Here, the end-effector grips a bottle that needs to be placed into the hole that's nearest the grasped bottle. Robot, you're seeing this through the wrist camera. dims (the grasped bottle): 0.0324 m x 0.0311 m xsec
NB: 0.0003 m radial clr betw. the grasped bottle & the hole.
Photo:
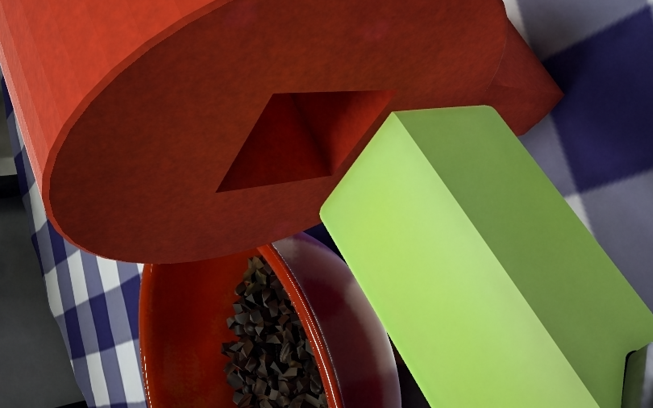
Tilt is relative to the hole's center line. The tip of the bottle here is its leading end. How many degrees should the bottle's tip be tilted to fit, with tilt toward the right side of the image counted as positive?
3.5°
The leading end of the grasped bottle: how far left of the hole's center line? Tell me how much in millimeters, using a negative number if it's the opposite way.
-16.8
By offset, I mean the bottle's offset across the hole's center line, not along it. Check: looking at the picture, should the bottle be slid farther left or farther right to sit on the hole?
Farther left
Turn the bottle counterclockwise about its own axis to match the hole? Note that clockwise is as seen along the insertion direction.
Yes
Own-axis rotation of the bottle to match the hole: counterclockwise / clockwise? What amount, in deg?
Counterclockwise, 2.5 degrees
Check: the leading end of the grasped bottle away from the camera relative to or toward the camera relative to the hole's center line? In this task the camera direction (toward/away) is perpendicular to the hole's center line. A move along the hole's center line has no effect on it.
Away
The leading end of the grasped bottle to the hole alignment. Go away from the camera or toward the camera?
Toward
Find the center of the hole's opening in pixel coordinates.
(307, 140)
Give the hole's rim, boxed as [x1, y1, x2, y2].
[214, 88, 398, 193]
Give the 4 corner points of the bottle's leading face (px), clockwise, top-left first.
(389, 106), (484, 100), (411, 185), (315, 205)
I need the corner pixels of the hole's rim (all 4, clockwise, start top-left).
(273, 93), (398, 88), (332, 175), (214, 193)
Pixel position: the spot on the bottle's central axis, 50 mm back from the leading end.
(541, 356)
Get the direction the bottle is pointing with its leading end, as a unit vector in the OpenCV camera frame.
[-0.52, -0.76, 0.38]
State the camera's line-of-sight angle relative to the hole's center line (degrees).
62.6 degrees
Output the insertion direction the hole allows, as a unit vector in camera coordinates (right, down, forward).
[-0.47, -0.80, 0.38]
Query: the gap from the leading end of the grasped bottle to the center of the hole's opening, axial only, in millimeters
11.9 mm
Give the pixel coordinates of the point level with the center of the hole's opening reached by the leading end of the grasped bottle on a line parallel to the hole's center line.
(377, 109)
